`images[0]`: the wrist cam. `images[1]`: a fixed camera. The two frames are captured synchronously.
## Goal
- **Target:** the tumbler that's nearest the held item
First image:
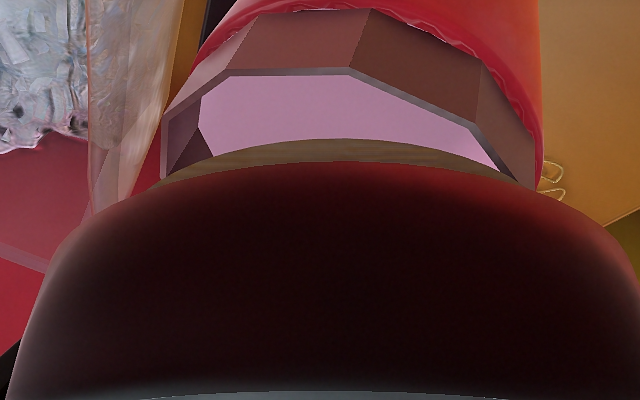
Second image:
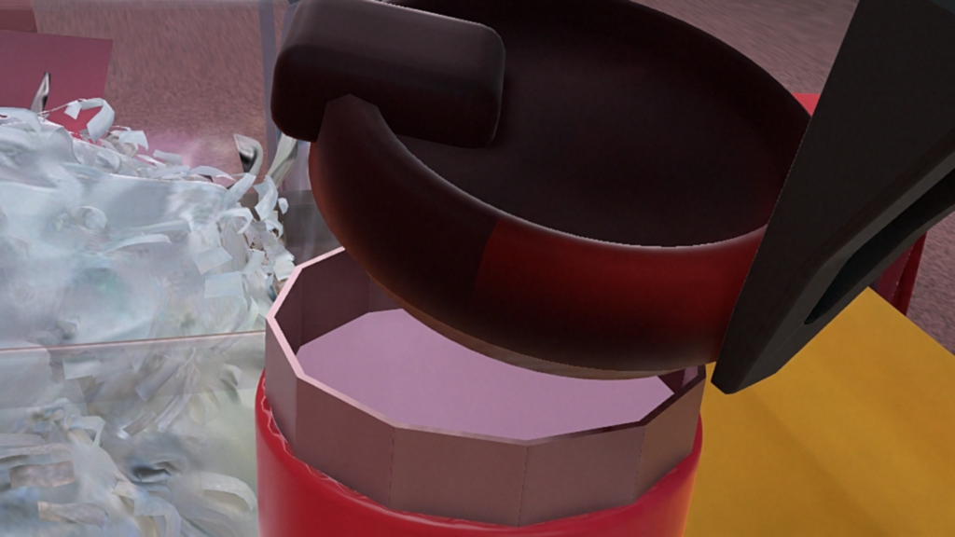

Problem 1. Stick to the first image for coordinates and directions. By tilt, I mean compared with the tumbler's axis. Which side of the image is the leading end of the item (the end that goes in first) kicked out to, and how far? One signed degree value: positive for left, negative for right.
14.2°
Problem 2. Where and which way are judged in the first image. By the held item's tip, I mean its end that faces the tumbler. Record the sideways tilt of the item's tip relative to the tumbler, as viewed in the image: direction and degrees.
Left, 14.2°
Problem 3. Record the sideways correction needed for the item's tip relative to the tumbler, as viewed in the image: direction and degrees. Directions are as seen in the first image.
Right, 14.2°
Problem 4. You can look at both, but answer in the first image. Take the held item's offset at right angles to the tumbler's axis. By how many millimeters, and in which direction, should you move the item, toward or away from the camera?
8 mm away from the camera
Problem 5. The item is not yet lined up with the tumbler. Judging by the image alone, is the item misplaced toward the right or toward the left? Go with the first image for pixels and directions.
Toward the right
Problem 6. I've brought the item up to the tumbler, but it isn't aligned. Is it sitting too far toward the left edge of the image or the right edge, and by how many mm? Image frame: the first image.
The right edge, 4 mm
